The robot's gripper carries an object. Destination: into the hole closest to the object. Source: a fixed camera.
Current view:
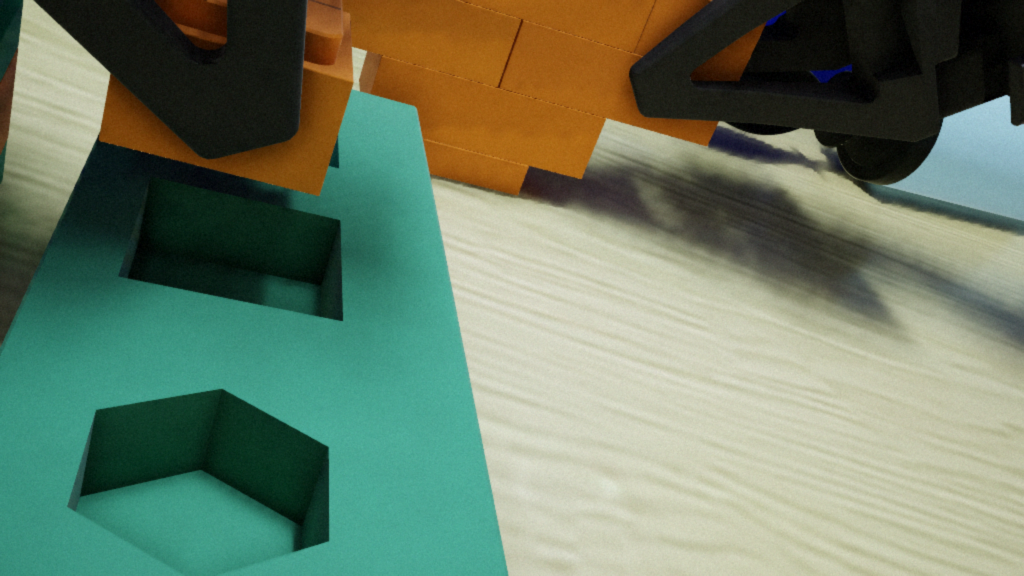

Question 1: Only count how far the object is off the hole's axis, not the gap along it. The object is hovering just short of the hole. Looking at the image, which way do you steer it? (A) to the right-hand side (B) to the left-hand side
A
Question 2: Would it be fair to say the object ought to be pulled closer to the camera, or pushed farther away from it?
pulled
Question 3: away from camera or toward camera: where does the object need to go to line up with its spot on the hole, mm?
toward camera, 8 mm
